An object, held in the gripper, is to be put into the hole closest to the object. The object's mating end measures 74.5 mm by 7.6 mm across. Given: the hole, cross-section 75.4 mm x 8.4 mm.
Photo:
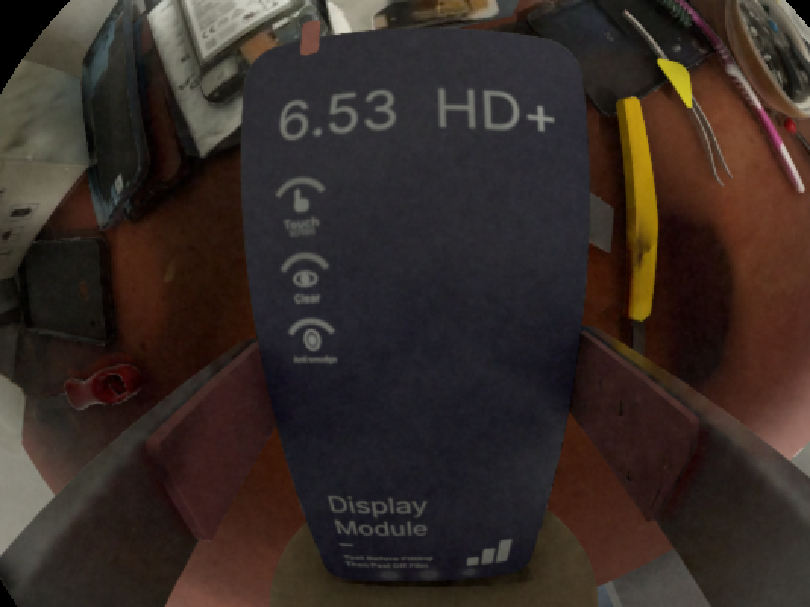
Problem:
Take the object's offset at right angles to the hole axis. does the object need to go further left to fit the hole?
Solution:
no
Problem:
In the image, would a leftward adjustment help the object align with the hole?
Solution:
No
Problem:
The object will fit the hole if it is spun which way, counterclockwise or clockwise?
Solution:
clockwise
